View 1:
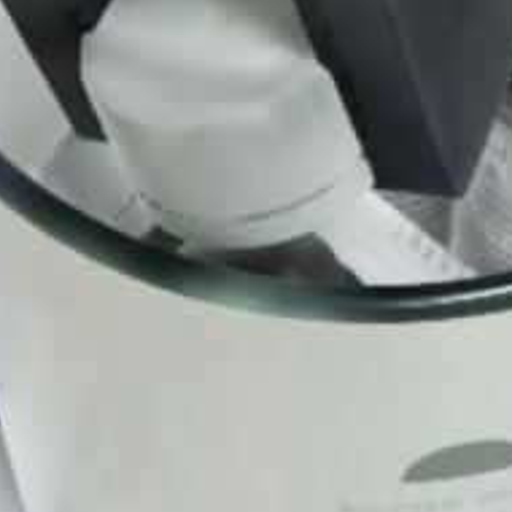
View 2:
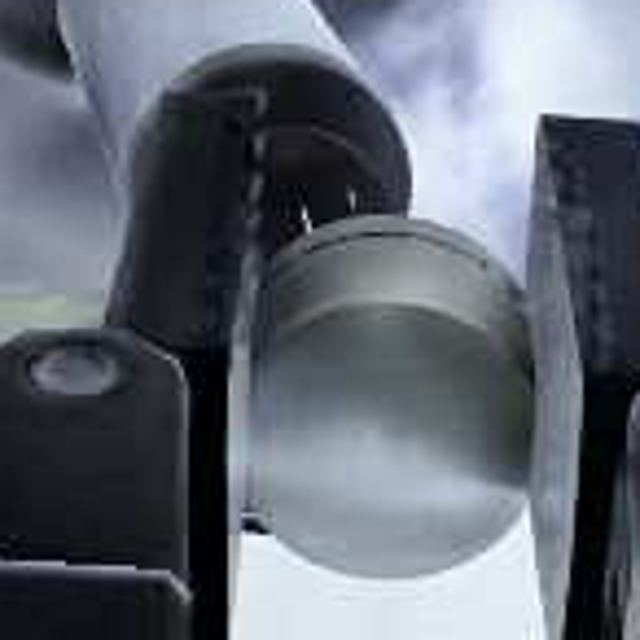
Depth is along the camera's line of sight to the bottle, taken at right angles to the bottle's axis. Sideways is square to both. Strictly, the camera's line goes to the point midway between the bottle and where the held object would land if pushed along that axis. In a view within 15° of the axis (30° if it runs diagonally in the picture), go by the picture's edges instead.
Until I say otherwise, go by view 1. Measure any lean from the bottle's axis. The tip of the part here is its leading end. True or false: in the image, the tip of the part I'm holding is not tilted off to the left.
True
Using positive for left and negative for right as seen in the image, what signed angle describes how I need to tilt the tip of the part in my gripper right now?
13°
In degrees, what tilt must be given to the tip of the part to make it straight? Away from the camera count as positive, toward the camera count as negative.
+5°
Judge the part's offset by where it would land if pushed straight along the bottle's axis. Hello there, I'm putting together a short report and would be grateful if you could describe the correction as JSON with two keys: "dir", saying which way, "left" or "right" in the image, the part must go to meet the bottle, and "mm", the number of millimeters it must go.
{"dir": "left", "mm": 1.8}
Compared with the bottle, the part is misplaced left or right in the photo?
Right
